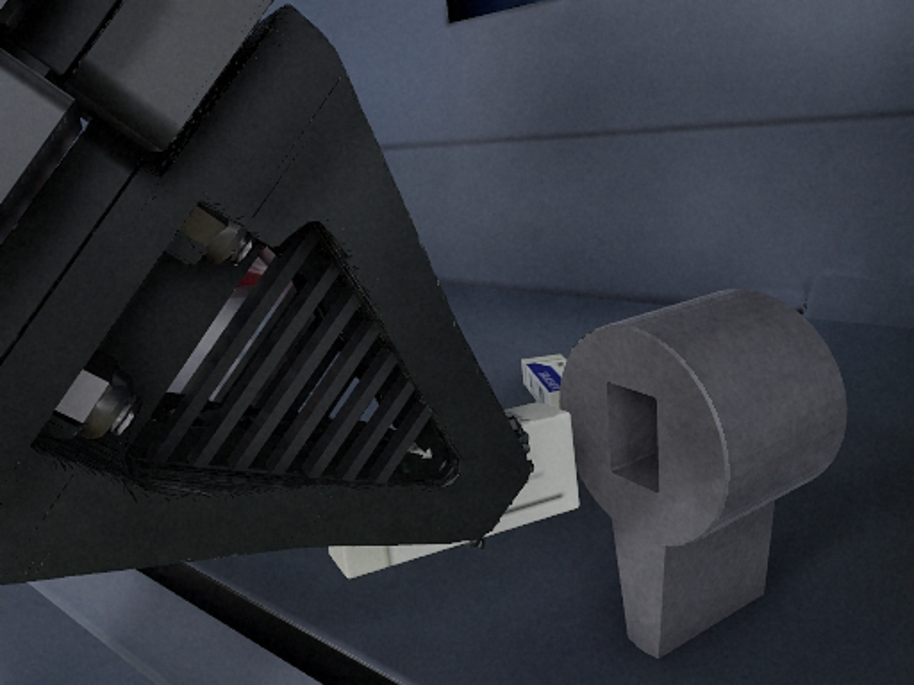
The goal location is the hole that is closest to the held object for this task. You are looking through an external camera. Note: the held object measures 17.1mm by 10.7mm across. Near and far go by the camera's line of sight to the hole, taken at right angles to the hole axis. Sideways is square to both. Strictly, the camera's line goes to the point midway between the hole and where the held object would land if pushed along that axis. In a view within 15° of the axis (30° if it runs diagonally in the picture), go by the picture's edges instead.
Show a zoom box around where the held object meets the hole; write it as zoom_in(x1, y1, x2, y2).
zoom_in(480, 230, 760, 510)
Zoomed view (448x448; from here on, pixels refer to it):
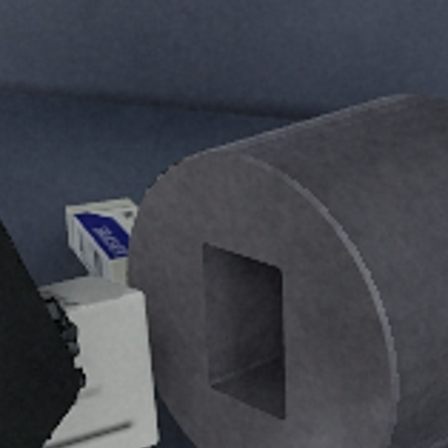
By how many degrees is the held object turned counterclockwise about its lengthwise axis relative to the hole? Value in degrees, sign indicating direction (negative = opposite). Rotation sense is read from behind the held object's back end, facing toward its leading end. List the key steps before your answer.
Across its leading end, its midline runs from [118, 281] to [134, 430]
Matched to the hole, that would run from [123, 283] to [129, 427]
So it's rolled about 6° counterclockwise
So: +6
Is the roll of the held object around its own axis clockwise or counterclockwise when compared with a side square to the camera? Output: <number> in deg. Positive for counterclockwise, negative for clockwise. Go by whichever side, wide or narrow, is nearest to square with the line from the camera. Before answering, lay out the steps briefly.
Across its leading end, its midline runs from [118, 281] to [134, 430]
Square to the camera, that would run from [104, 281] to [149, 433]
So it's rolled about 21° clockwise
So: -21
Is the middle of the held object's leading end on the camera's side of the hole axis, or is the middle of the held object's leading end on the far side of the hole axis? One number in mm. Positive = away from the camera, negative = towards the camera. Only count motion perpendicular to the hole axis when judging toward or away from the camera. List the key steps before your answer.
Leading end at [126, 356], hole at [243, 330]
Gap along the axis ≈ 19.8 mm
Pushed straight in, it lands at [256, 305]
Its miss has a component of 21.9 px towards the camera
Scale that way ≈ 5.5 px/mm
Offset = 21.9 / 5.5 = 4.0 mm
So: -4.0
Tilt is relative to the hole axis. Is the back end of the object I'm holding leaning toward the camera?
No.
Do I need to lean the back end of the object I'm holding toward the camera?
Yes.
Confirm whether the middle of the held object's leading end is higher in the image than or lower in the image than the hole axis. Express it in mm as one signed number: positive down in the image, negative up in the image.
-2.2
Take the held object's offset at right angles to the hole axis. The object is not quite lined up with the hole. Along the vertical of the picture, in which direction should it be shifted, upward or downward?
Downward
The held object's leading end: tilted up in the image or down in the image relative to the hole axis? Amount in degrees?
down, 5°
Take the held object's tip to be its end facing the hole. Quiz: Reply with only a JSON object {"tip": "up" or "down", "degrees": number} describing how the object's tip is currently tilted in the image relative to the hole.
{"tip": "down", "degrees": 5}
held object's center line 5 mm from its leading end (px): [87, 367]
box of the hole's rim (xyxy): [201, 242, 286, 422]
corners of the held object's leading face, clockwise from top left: [94, 272], [145, 290], [161, 444], [109, 416]
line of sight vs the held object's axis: 62°
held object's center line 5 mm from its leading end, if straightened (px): [90, 370]
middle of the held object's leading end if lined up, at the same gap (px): [115, 382]
